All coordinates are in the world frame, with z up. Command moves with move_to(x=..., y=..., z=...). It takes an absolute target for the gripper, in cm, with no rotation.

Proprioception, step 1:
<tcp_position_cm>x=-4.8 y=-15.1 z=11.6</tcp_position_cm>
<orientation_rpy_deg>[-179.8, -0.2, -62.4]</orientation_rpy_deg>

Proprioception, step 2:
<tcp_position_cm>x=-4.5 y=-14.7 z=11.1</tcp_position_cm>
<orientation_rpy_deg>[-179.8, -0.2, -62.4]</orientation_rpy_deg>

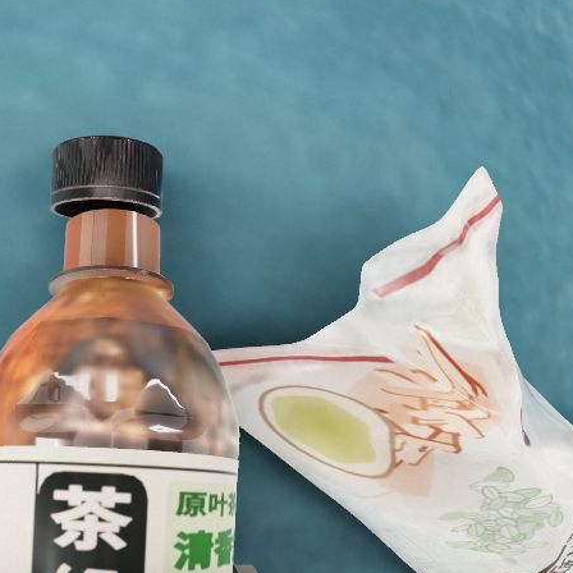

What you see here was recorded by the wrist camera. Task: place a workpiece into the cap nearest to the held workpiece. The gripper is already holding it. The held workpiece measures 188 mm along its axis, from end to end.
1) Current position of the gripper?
x=-4.5 y=-14.7 z=11.1

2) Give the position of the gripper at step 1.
x=-4.8 y=-15.1 z=11.6
